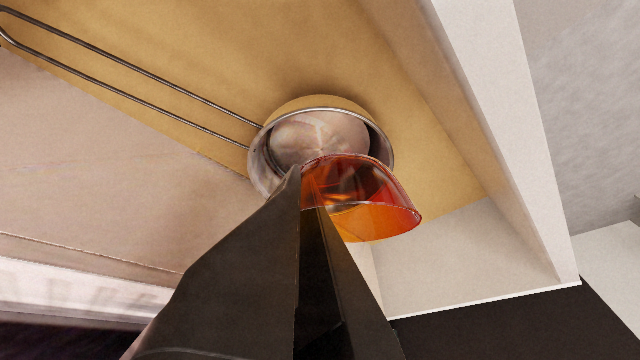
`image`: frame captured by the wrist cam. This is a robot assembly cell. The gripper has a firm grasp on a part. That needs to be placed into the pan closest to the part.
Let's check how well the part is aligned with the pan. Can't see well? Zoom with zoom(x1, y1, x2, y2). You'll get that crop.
zoom(210, 0, 520, 310)
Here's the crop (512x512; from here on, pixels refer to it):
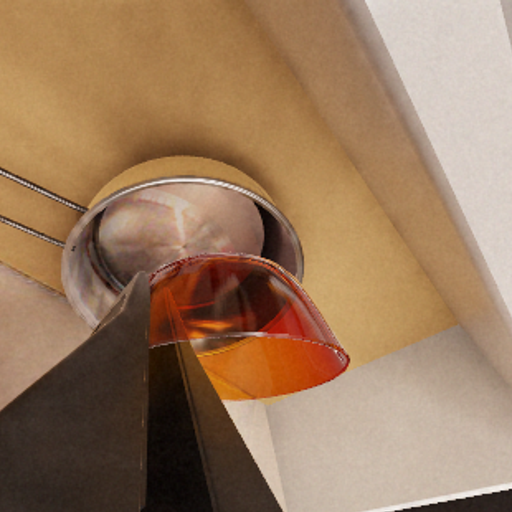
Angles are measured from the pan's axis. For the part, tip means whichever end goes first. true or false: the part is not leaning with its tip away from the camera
true
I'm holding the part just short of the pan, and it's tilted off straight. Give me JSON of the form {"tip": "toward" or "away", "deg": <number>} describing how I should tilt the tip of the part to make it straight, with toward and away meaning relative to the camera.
{"tip": "away", "deg": 16}
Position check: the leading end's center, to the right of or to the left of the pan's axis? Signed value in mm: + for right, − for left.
12
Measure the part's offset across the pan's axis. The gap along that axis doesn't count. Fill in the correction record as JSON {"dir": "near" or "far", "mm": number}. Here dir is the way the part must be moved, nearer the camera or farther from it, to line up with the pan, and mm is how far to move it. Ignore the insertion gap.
{"dir": "far", "mm": 9}
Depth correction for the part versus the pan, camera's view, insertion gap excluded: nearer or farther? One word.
farther
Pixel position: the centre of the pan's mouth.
(183, 291)
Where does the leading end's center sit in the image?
(213, 290)
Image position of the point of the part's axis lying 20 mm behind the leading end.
(217, 340)
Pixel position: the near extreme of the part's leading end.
(213, 248)
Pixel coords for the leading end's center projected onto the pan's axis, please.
(183, 309)
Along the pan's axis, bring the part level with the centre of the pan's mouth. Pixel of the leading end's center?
(211, 272)
